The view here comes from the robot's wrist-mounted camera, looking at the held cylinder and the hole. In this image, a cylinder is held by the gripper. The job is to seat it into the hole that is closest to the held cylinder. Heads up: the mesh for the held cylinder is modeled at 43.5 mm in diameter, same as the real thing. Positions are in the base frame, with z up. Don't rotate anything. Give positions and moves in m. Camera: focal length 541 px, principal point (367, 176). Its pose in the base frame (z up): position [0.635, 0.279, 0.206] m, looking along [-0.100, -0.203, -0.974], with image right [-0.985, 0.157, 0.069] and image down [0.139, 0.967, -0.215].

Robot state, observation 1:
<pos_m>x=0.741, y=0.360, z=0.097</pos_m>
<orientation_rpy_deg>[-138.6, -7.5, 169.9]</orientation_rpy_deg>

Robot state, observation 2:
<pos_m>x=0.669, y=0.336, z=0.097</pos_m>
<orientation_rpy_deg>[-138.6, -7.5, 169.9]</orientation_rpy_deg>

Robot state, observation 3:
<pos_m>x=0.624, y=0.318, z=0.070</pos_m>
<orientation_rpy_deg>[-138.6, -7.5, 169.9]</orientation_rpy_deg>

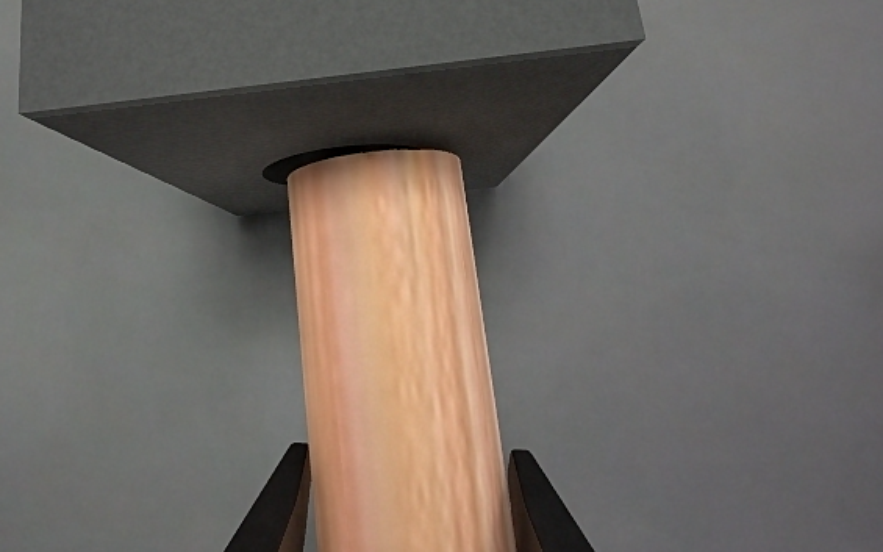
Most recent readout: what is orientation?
[-138.6, -7.5, 169.9]
